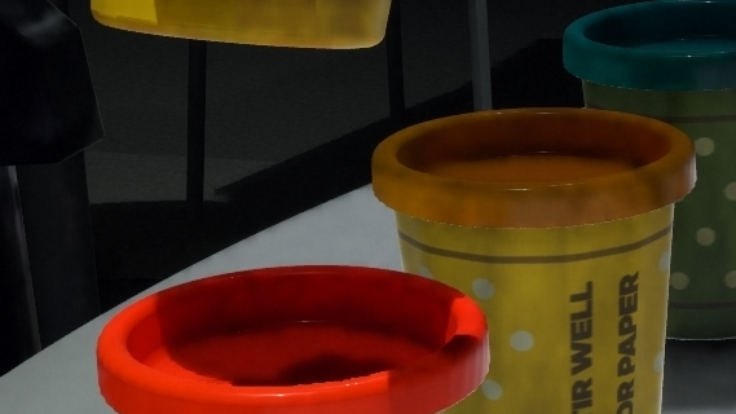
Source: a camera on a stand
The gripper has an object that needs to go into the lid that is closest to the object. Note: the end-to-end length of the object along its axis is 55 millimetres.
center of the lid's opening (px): [292, 325]
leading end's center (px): [236, 36]
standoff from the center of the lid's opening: 37.8 mm
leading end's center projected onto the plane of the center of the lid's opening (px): [259, 316]
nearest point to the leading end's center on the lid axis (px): [270, 41]

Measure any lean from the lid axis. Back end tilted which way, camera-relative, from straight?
Away from the camera.

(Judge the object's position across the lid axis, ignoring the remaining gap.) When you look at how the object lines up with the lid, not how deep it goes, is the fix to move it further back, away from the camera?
No

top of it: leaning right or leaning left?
right
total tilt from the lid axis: 13 degrees
